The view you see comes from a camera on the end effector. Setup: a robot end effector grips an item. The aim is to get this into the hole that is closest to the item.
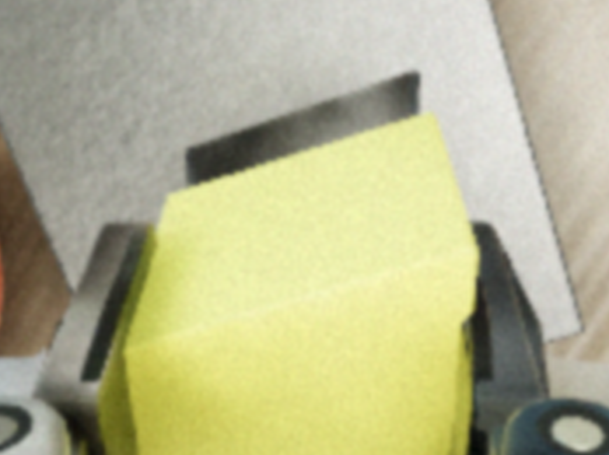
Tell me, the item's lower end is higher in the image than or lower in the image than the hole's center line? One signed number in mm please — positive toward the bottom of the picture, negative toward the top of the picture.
0.4

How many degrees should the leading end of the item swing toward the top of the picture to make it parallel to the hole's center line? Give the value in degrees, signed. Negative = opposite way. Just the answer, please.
-11

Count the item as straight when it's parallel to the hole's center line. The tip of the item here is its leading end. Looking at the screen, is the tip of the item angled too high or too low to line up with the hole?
Too high
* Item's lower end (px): [298, 242]
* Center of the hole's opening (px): [301, 198]
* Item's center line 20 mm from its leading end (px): [295, 314]
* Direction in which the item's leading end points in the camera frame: [0.03, -0.46, 0.89]
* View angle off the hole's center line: 14 degrees
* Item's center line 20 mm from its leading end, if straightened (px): [297, 286]
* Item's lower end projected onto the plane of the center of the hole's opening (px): [298, 200]
